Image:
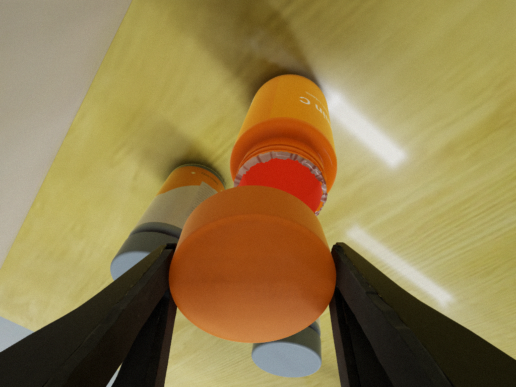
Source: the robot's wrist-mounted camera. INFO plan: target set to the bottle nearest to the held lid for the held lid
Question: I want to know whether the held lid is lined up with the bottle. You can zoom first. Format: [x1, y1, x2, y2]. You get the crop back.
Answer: [130, 100, 360, 330]
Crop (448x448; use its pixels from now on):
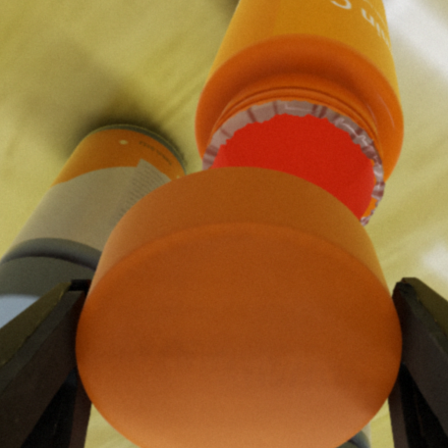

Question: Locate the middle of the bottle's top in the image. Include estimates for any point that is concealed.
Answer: (291, 184)

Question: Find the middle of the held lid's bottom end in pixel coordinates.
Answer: (239, 292)

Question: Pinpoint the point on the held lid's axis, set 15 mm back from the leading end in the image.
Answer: (239, 350)

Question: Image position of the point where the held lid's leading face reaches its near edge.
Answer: (253, 165)

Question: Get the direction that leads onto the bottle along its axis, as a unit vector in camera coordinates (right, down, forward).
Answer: [0.13, -0.58, 0.80]

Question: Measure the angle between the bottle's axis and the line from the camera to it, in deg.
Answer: 35.9 deg

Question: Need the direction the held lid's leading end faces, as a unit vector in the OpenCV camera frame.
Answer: [-0.02, -0.44, 0.90]

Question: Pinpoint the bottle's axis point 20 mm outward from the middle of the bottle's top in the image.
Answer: (284, 244)

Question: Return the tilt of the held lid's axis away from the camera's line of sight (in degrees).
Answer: 37.0 deg

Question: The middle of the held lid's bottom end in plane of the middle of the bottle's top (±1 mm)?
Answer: no

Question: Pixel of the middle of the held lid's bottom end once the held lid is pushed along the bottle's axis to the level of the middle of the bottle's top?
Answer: (259, 187)

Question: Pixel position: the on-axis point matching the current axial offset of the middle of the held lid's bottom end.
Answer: (279, 289)

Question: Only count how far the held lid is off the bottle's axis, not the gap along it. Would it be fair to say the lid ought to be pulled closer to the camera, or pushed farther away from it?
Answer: pulled

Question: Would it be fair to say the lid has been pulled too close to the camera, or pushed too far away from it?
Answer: pushed

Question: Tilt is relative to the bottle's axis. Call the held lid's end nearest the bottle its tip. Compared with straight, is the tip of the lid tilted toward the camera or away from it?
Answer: The tip is tilted 10.2° away from the camera.

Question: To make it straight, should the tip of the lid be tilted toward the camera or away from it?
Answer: The tip should be tilted 10.2° toward the camera.

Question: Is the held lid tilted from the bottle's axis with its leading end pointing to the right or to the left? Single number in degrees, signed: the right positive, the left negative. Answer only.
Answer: -7.0

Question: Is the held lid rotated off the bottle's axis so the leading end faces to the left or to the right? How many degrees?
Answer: left, 7.0 deg

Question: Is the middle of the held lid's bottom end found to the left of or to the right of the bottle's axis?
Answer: left

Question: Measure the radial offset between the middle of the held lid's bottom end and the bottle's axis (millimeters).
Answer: 7.3 mm
